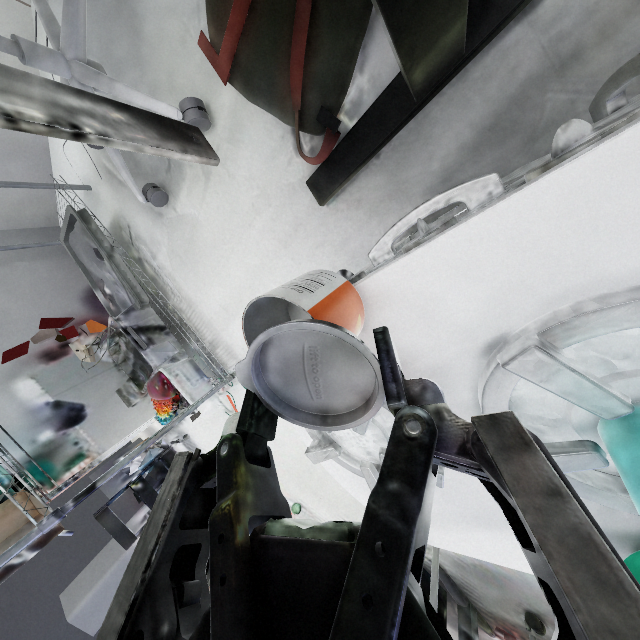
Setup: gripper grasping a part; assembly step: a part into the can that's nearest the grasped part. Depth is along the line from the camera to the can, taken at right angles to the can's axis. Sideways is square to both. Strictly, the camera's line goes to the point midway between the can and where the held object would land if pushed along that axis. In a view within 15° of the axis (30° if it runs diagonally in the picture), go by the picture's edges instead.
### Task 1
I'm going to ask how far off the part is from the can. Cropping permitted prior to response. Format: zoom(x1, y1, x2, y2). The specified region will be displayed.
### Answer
zoom(170, 210, 510, 550)
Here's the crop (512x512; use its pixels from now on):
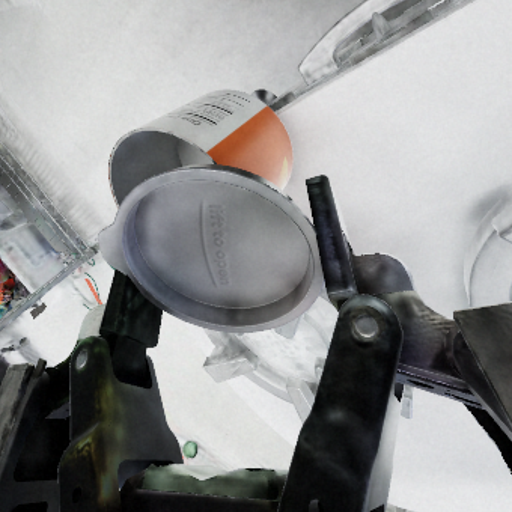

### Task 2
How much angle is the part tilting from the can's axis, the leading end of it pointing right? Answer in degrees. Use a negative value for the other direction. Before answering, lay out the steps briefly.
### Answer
Leading end at (219, 245)
10 mm back along its center line: (212, 268)
If it were straight, that would be at (203, 265)
The difference has a component of 7.7 px right
At about 3.35 px/mm, that's 7.7 / 3.35 = 2.3 mm
Its rear end leans asin(2.3 / 10) = 13° that way, so its leading end points left
Final answer: -13

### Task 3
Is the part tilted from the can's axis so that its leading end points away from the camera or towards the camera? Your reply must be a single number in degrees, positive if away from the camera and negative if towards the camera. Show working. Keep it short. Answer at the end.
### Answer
Leading end at (219, 245)
10 mm back along its center line: (212, 268)
If it were straight, that would be at (203, 265)
The difference has a component of 3.3 px towards the camera
At about 2.04 px/mm, that's 3.3 / 2.04 = 1.6 mm
Its rear end leans asin(1.6 / 10) = 9° that way, so its leading end points away from the camera
Final answer: +9

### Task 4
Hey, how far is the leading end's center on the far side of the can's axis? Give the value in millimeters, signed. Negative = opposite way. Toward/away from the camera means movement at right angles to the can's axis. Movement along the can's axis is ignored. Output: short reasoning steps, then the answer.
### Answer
Leading end at (219, 245), can at (171, 204)
Gap along the axis ≈ 11.8 mm
Pushed straight in, it lands at (235, 224)
Its miss has a component of 30.2 px towards the camera
Scale that way ≈ 1.82 px/mm
Offset = 30.2 / 1.82 = 16.6 mm
Final answer: -16.6

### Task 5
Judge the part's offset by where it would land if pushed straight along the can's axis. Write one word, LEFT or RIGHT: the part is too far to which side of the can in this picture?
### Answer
RIGHT

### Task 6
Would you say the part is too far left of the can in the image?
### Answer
No

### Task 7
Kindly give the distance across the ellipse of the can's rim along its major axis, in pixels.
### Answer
160 px

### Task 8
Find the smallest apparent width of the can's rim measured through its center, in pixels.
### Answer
103 px

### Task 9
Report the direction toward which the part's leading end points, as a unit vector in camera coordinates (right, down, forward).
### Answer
[0.19, -0.48, 0.86]
